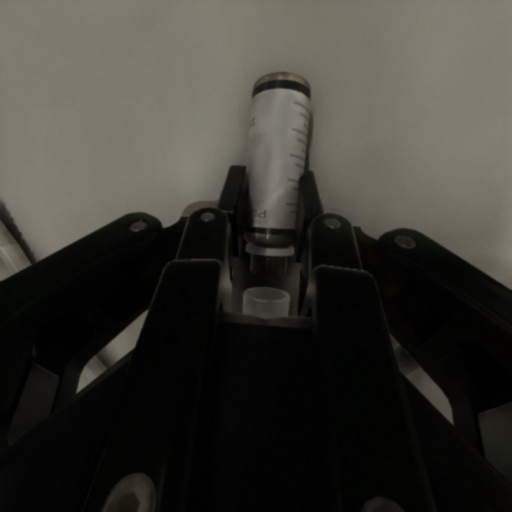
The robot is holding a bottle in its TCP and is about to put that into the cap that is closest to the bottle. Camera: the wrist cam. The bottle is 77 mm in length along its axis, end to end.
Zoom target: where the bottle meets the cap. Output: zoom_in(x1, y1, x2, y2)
zoom_in(150, 180, 380, 410)
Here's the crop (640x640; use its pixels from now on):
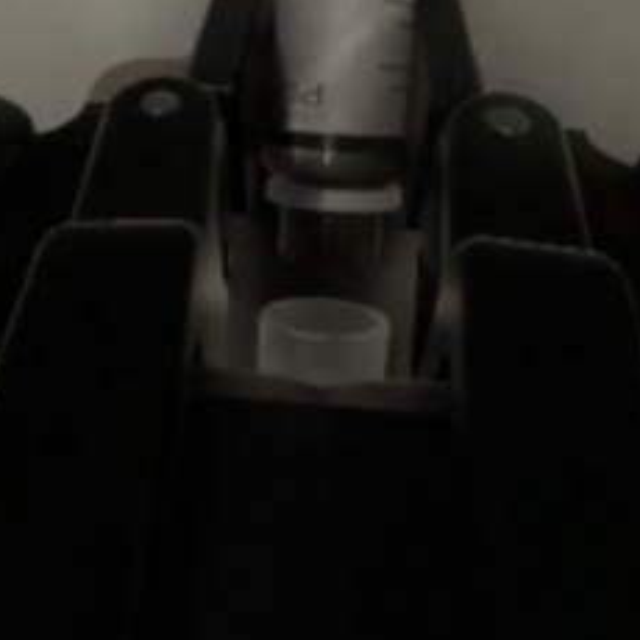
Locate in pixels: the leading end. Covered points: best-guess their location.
(328, 254)
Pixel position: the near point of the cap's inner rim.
(323, 335)
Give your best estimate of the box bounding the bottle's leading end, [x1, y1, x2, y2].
[279, 243, 377, 267]
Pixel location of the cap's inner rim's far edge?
(325, 301)
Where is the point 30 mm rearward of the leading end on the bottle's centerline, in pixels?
(342, 70)
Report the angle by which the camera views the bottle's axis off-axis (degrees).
77°
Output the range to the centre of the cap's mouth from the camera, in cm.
10.9 cm
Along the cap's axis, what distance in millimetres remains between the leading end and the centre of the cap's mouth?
11 mm
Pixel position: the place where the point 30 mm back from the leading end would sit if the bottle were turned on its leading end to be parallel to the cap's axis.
(342, 70)
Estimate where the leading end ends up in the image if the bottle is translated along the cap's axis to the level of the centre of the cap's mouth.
(323, 316)
